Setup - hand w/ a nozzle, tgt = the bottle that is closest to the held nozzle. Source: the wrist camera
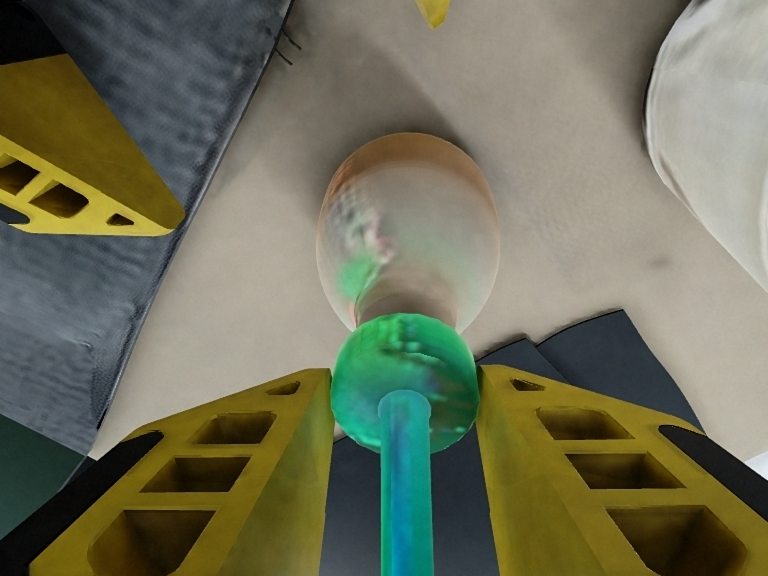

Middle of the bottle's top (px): x=405, y=334
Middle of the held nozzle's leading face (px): x=404, y=370
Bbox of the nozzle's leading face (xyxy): [335, 311, 474, 422]
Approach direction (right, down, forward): [0.05, -0.49, 0.87]
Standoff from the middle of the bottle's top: 12 mm
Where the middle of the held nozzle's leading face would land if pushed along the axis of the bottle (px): x=405, y=339

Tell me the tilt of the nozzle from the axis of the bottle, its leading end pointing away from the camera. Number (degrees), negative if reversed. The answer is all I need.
1

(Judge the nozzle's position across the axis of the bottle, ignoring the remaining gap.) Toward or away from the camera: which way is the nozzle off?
Away from the camera
